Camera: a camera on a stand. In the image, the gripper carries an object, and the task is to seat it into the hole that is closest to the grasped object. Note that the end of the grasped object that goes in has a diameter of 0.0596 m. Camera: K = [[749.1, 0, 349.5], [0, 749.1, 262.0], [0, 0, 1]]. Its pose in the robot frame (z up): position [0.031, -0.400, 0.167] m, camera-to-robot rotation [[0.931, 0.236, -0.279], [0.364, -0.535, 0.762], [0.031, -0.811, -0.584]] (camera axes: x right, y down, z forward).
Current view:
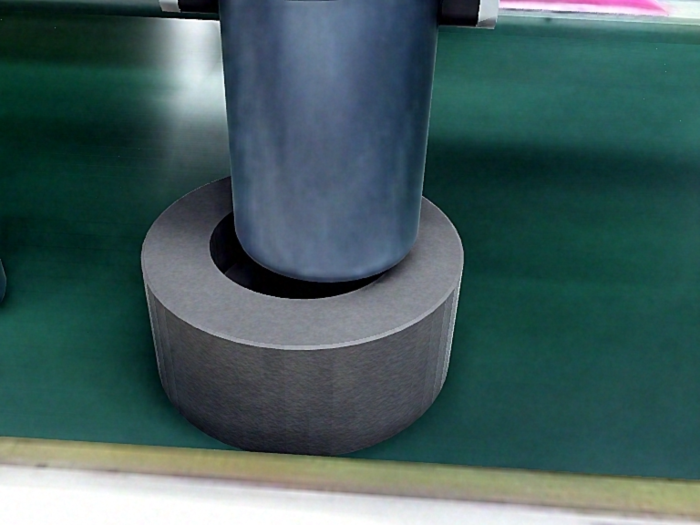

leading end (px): (327, 231)
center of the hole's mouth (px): (304, 240)
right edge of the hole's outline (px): (397, 241)
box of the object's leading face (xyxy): [237, 187, 414, 285]
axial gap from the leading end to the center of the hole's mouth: 4.4 mm
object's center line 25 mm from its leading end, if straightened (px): (328, 164)
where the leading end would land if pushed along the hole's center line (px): (326, 242)
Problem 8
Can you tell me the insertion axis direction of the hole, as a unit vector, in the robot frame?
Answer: [0.00, 0.00, -1.00]
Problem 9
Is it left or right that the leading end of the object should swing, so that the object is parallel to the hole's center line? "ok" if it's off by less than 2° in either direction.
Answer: ok
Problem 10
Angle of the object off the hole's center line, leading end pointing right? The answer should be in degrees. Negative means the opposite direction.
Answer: 0
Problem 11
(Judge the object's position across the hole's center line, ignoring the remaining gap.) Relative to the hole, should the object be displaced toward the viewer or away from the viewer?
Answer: Away from the viewer
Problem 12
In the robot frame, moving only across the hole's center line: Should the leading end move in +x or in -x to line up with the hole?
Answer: -x
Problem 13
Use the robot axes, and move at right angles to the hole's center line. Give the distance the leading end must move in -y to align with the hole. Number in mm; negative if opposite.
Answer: 1.9
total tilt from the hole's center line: 0°
